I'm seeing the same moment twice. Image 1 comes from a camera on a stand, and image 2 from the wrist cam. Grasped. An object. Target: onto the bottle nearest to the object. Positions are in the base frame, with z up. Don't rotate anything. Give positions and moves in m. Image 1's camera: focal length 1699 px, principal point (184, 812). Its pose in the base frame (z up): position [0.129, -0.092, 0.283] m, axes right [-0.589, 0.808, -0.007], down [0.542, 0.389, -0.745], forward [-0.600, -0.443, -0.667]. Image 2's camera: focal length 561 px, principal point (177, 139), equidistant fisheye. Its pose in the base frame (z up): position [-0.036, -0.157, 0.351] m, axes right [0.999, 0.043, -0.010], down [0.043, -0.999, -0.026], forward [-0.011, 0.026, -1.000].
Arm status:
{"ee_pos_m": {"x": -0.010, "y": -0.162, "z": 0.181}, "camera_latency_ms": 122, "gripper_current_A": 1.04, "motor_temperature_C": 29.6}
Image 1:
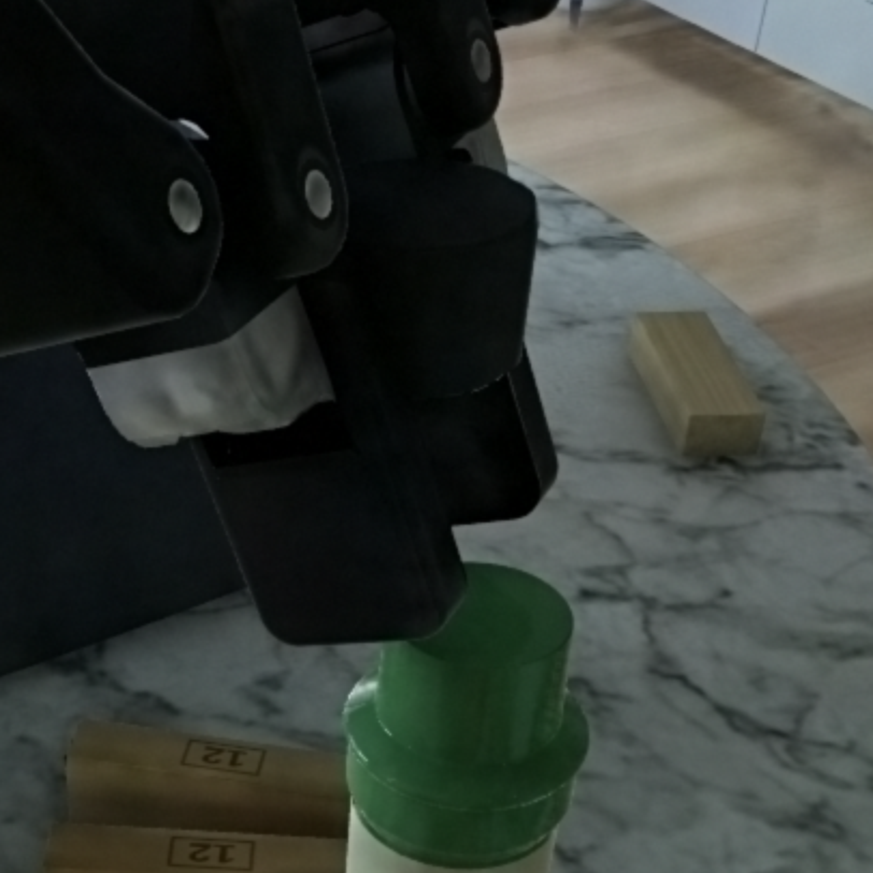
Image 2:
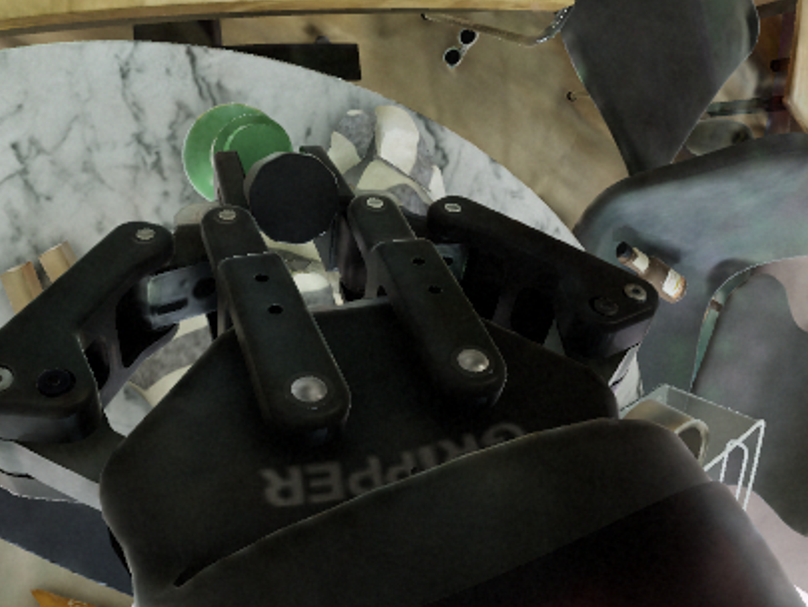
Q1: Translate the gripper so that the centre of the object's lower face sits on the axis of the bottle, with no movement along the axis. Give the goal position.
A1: {"x": -0.013, "y": -0.152, "z": 0.181}
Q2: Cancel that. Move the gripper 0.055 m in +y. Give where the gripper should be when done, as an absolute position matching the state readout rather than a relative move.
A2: {"x": -0.010, "y": -0.107, "z": 0.181}
